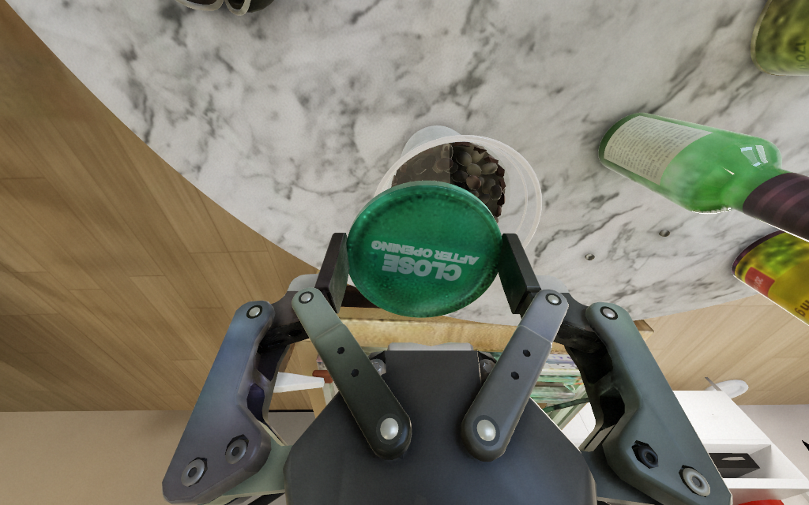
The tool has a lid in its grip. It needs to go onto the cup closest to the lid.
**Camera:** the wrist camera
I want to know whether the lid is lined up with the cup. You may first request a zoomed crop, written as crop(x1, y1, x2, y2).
crop(290, 0, 710, 420)
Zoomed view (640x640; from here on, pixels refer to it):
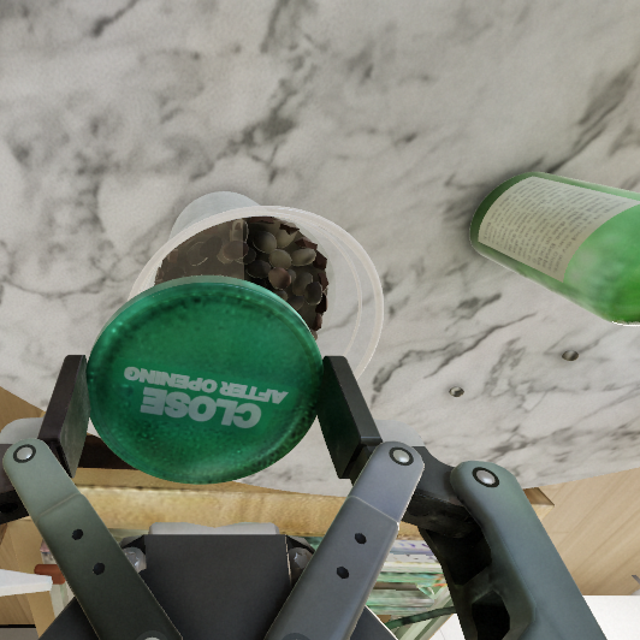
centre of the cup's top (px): (250, 343)
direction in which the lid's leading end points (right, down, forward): [0.01, -0.53, 0.85]
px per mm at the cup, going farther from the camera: 2.3
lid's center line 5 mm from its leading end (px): (202, 396)
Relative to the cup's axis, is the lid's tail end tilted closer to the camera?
yes
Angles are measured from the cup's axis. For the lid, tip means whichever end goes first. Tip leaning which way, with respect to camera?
Away from the camera.
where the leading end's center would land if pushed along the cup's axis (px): (200, 372)
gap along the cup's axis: 11.1 mm
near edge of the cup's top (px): (232, 210)
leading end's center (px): (202, 389)
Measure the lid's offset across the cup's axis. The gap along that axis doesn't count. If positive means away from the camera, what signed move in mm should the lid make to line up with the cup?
-8.8 mm
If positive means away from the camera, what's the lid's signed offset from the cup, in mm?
+8.8 mm
